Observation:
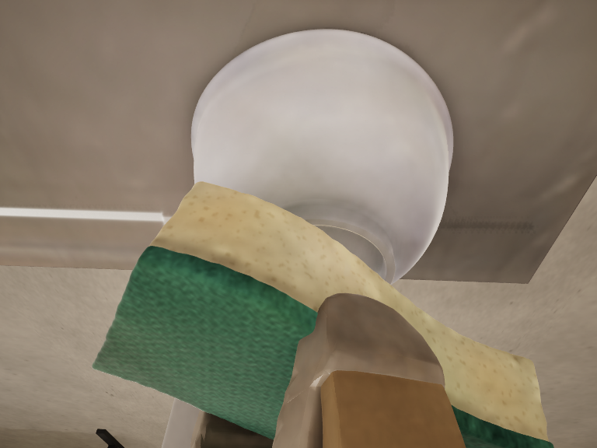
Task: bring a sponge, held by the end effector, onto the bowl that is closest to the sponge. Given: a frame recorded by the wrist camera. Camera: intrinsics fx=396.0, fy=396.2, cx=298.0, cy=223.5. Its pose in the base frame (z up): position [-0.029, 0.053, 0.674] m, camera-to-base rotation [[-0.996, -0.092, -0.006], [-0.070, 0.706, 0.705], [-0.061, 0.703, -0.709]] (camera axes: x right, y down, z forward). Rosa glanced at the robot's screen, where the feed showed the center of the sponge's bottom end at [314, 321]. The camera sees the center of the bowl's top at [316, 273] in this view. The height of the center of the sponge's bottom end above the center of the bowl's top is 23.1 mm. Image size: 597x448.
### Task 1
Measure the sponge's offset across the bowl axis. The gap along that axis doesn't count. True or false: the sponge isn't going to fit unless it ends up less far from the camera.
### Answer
False

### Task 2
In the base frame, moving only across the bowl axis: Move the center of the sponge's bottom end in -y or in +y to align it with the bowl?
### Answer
+y

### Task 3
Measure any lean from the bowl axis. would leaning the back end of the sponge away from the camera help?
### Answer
yes

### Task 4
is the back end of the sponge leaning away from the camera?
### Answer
no

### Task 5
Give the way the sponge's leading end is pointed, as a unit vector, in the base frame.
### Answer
[-0.16, 0.01, -0.99]

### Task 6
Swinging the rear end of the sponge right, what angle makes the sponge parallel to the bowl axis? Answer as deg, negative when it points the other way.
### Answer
9

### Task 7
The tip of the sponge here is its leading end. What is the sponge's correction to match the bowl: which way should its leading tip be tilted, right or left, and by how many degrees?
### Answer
Left, 9 degrees

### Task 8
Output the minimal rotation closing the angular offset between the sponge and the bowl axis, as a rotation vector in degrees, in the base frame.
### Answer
[-1, -9, 0]

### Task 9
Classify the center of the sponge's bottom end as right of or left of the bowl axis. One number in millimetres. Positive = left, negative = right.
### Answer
0
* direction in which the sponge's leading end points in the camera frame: [0.22, -0.67, 0.71]
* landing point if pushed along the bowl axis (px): [316, 266]
